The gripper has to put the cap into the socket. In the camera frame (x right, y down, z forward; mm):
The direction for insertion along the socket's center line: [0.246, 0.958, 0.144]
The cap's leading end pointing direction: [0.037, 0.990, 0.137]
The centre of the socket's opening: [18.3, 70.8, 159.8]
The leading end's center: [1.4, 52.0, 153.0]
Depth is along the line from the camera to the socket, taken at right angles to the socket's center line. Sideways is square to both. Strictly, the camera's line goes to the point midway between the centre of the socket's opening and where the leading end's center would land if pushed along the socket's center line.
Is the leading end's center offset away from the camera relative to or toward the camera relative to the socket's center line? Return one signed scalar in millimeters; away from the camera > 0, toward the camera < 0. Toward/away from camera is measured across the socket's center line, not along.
-3
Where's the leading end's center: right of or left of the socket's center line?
Left
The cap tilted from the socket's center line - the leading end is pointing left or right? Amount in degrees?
Left, 12.1°
